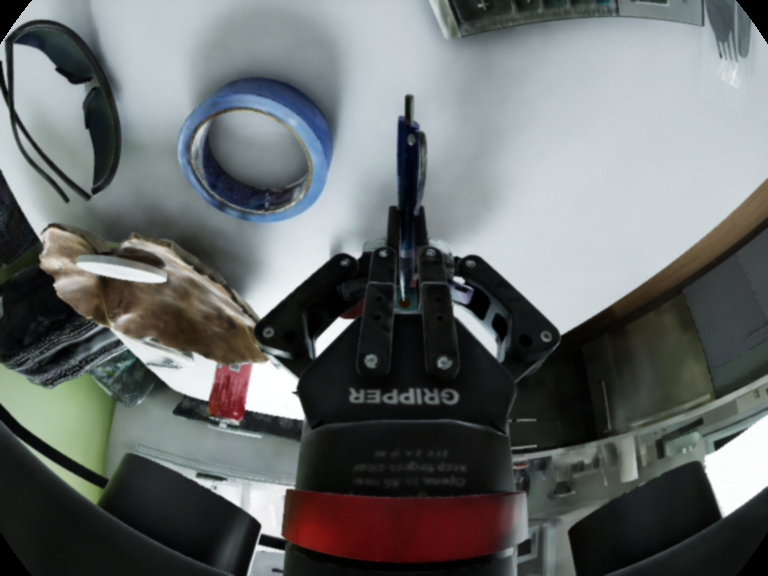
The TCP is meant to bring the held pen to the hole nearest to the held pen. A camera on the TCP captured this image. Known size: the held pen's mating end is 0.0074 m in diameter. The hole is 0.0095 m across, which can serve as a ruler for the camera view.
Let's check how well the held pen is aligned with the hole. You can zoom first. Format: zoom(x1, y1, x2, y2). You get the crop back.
zoom(350, 230, 450, 330)
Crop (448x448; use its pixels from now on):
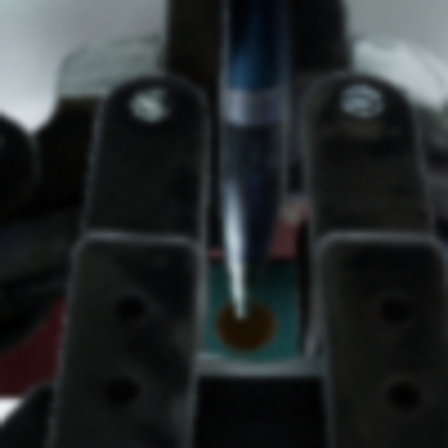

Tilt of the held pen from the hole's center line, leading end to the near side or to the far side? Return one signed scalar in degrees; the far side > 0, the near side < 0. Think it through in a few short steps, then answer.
Leading end at (243, 310)
50 mm back along its center line: (251, 71)
If it were straight, that would be at (253, 115)
The difference has a component of 46.3 px to the far side
At about 5.73 px/mm, that's 46.3 / 5.73 = 8.1 mm
Its back end leans asin(8.1 / 50) = 9° that way, so its leading end points to the near side
So: -9

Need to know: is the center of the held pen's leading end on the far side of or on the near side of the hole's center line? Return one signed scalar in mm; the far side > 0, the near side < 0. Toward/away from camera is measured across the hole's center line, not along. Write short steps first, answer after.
Leading end at (243, 310), hole at (245, 324)
Gap along the axis ≈ 4.7 mm
Pushed straight in, it lands at (242, 325)
Its miss has a component of 1.0 px to the near side
Scale that way ≈ 5.26 px/mm
Offset = 1.0 / 5.26 = 0.2 mm
So: -0.2
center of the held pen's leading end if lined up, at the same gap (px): (246, 310)
